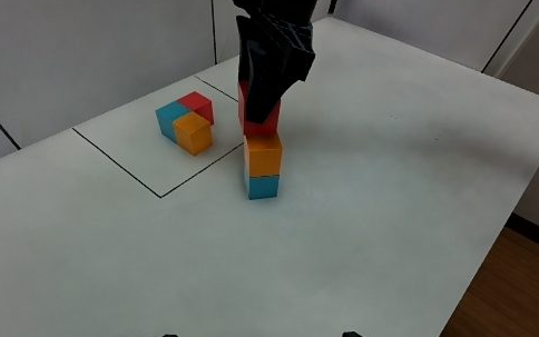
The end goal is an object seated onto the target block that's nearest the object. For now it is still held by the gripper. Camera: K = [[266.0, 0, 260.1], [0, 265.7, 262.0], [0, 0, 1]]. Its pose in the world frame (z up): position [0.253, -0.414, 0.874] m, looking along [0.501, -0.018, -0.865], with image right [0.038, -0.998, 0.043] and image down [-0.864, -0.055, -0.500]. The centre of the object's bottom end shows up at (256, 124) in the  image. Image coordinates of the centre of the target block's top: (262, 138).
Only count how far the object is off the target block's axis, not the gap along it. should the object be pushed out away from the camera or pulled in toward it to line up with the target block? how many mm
pulled in toward the camera, 20.7 mm
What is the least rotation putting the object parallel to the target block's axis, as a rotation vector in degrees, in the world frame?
[-2, -2, 0]
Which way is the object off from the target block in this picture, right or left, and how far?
Left, 8.2 mm
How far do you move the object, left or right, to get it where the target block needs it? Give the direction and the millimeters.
8.2 mm right
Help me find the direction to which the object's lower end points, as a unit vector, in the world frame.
[-0.03, 0.04, -1.00]
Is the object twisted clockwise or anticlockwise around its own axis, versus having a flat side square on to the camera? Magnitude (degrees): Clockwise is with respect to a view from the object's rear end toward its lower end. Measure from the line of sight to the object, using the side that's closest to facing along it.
anticlockwise, 13°
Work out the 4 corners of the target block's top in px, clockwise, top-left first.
(243, 129), (275, 127), (283, 148), (249, 151)
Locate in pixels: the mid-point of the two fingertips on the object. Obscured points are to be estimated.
(248, 110)
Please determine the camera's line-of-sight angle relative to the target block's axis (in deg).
55°
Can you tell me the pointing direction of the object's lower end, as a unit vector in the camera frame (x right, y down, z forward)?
[-0.09, 0.52, 0.85]
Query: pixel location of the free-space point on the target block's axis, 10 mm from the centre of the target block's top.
(263, 130)
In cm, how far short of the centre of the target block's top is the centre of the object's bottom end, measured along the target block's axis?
0.36 cm
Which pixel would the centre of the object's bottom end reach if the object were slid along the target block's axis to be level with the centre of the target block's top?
(256, 127)
